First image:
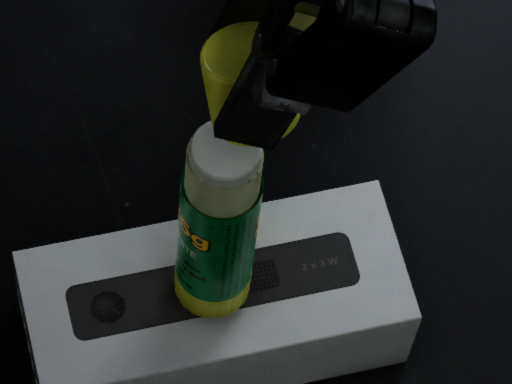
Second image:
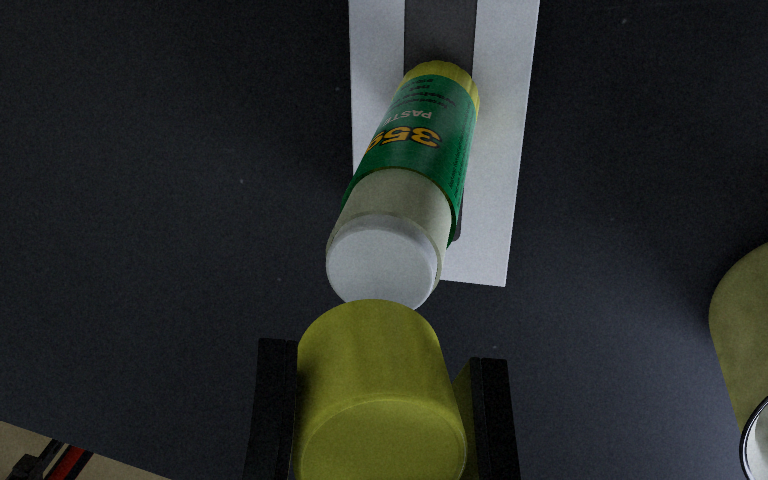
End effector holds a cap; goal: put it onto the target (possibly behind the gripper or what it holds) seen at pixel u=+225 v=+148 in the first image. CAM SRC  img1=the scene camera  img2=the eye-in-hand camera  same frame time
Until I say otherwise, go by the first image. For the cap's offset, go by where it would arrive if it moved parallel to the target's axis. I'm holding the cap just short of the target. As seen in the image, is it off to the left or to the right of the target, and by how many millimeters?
To the right, 9 mm
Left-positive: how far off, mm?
-9 mm
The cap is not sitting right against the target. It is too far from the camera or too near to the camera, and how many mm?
Too far from the camera, by 5 mm.
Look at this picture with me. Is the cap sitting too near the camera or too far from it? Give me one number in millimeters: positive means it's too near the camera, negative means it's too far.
-5 mm
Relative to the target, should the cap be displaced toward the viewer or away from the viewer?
Toward the viewer
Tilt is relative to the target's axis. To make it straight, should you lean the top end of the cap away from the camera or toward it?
toward
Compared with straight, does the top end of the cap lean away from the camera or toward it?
away
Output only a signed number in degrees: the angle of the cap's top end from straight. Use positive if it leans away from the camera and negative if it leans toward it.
13
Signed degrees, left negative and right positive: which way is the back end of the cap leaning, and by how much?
-12°
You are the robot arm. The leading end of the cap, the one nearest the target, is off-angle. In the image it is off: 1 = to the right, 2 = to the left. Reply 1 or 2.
1
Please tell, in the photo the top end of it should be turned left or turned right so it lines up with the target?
right
